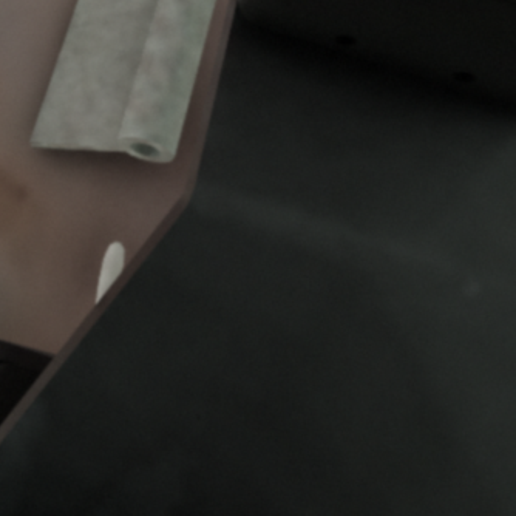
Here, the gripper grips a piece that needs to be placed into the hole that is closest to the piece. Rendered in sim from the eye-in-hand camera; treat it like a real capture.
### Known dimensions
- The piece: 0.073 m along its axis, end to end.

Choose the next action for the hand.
It's lined up and straight, so guide it straight in.
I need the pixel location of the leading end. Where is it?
(118, 242)
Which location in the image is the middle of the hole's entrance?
(145, 150)
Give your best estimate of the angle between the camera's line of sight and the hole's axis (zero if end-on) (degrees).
69.7°
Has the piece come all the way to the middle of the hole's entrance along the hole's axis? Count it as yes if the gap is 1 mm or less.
no
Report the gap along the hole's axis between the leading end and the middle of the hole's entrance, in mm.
21.4 mm
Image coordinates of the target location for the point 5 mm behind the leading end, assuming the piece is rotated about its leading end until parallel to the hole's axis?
(111, 266)
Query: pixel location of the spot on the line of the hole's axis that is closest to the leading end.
(119, 243)
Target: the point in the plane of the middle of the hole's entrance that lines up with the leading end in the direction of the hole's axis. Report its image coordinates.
(144, 149)
